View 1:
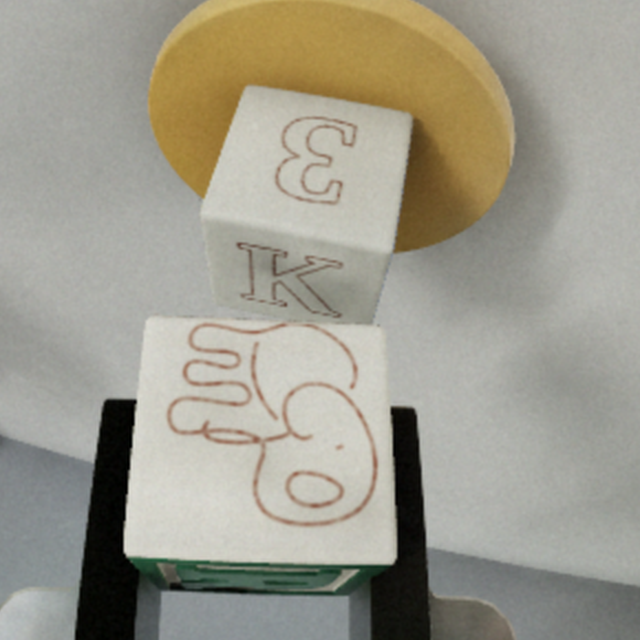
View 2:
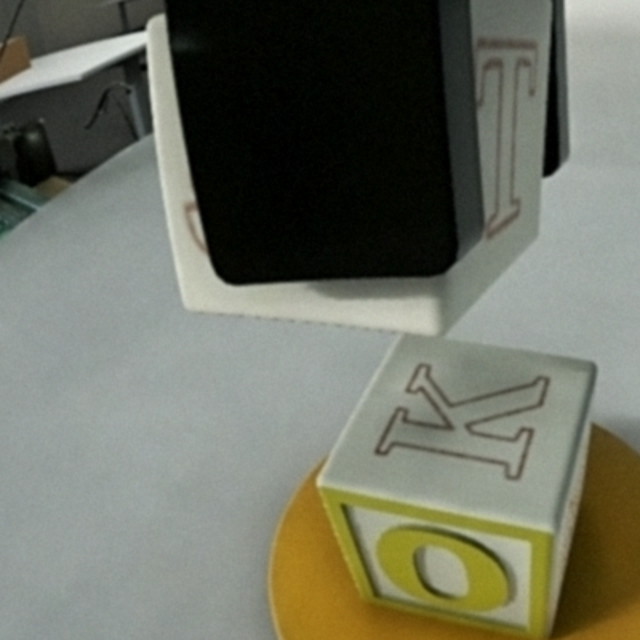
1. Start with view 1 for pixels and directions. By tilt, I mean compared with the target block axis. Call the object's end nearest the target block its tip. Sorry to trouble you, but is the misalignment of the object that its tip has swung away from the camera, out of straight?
Yes
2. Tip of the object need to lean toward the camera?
Yes
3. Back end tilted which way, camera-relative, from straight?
Toward the camera.
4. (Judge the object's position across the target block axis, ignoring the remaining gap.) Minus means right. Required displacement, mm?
-1.3 mm
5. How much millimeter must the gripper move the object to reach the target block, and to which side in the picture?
1.3 mm to the right
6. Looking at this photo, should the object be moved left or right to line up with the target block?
It should be moved right.
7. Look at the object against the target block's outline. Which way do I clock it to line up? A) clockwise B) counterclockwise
B
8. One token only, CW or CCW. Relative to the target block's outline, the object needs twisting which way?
CCW
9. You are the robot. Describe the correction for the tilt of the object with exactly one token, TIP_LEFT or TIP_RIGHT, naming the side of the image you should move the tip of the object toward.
TIP_RIGHT
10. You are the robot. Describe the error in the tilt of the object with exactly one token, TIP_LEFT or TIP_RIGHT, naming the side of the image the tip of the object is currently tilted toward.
TIP_LEFT
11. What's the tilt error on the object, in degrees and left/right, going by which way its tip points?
12° left
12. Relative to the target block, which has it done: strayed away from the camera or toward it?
toward
